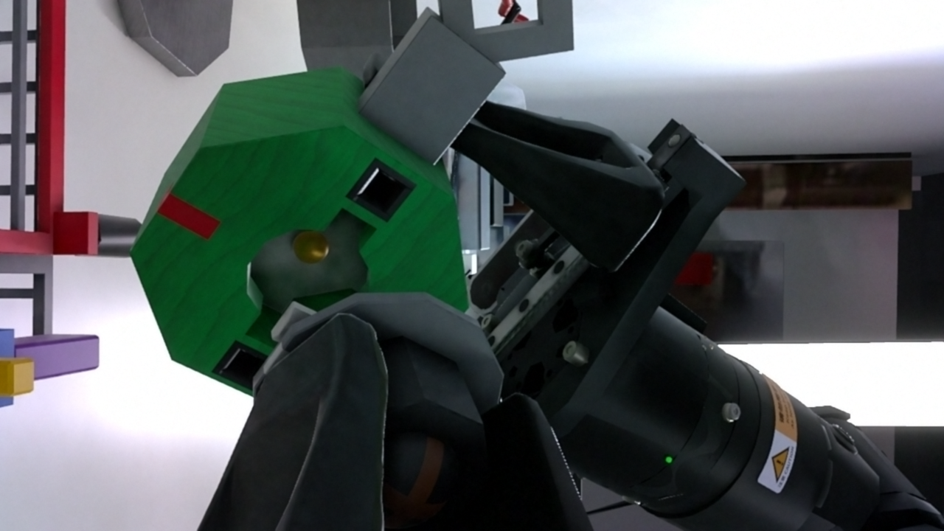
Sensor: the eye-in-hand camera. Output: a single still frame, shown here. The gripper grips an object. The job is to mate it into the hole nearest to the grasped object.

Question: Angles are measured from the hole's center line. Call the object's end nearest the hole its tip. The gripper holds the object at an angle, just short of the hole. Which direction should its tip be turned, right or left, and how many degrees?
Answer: Right, 7 degrees

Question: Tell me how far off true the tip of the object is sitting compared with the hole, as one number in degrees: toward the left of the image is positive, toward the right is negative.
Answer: 7°

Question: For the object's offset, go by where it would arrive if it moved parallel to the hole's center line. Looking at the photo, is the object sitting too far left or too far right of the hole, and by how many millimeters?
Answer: Too far right, 10.7 mm

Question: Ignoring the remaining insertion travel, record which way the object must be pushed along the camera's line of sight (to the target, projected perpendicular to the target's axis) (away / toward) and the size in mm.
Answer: Away, 3.7 mm

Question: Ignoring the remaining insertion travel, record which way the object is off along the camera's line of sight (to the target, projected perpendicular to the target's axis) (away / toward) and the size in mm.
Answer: Toward, 3.7 mm

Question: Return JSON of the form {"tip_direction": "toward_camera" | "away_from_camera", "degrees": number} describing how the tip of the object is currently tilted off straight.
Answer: {"tip_direction": "away_from_camera", "degrees": 2}
